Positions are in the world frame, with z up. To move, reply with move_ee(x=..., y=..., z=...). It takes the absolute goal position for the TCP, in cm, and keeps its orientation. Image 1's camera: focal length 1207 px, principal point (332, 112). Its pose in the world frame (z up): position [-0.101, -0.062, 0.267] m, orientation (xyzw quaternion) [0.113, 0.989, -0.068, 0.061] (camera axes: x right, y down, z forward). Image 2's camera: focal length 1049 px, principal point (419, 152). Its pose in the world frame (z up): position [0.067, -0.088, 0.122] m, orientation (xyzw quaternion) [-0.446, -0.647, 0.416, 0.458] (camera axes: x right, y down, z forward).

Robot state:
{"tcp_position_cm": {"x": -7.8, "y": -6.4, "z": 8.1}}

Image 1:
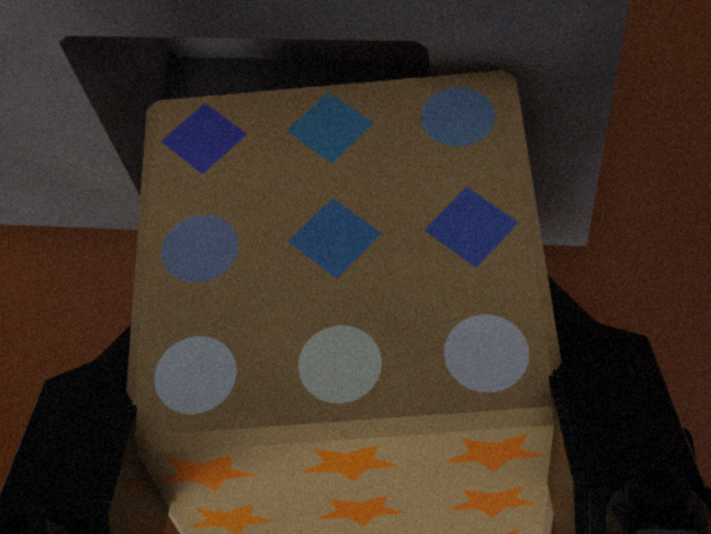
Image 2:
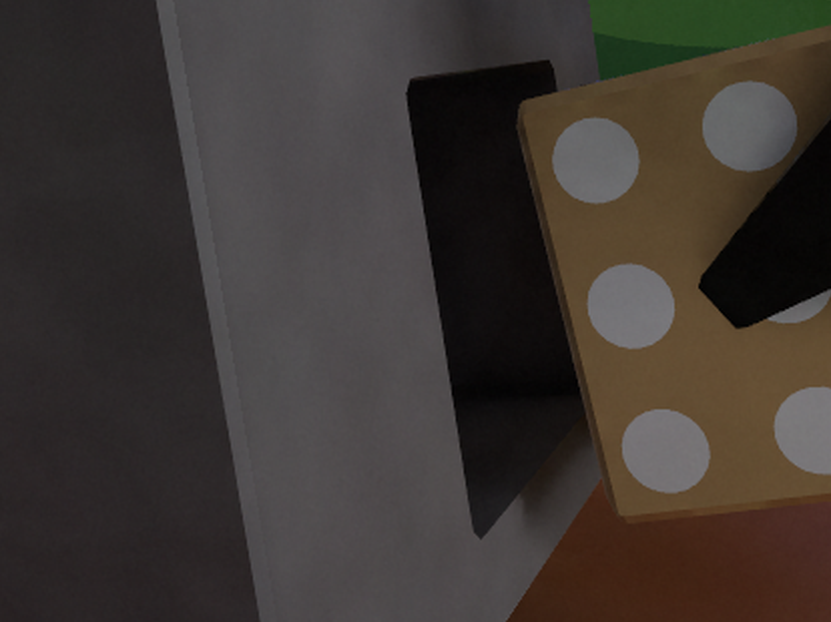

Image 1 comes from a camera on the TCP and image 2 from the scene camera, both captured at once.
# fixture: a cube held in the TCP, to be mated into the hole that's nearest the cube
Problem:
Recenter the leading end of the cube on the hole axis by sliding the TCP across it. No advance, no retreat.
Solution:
move_ee(x=-6.6, y=-6.9, z=8.5)
